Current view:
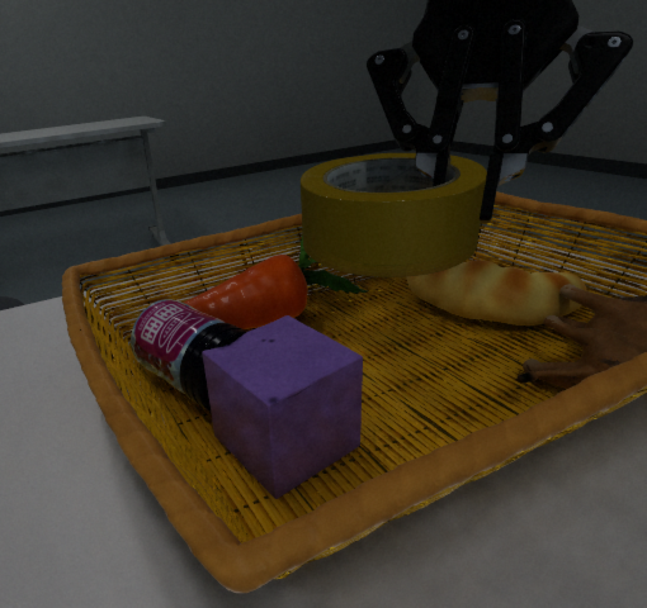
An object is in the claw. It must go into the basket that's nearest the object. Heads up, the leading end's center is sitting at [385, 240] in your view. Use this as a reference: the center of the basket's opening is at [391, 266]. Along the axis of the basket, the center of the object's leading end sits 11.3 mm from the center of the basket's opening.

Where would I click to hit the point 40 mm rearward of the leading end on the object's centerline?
[388, 181]
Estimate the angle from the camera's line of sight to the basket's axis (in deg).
68°
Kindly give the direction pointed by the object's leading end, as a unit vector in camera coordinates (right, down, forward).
[0.11, 0.86, 0.49]
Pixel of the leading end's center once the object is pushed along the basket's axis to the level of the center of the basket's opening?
[385, 255]
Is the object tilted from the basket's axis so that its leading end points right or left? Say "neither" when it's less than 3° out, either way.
neither
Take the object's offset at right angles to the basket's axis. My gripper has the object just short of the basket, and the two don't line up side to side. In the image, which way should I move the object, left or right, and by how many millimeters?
Right, 5 mm
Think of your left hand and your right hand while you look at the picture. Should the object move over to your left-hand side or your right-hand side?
It should move over to the right-hand side.
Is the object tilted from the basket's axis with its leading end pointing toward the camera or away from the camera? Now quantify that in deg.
away, 3°
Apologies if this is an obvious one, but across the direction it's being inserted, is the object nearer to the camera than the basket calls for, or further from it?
further
